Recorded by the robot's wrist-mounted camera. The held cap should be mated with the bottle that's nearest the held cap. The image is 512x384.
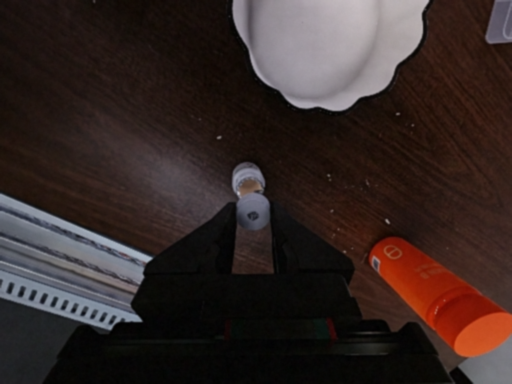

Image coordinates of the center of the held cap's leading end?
(253, 207)
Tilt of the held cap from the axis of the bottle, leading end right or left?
right
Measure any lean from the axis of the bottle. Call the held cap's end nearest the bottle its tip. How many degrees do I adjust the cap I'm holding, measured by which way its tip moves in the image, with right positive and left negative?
-6°
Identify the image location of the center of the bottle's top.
(250, 190)
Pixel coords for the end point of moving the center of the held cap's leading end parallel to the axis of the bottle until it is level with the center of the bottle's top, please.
(252, 202)
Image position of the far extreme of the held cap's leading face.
(256, 222)
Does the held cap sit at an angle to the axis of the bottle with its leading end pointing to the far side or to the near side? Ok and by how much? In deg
3° to the near side
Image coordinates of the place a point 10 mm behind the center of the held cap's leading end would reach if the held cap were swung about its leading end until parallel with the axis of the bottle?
(254, 213)
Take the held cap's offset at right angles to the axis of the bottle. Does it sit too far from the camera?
Yes.
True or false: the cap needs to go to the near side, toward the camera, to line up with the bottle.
True
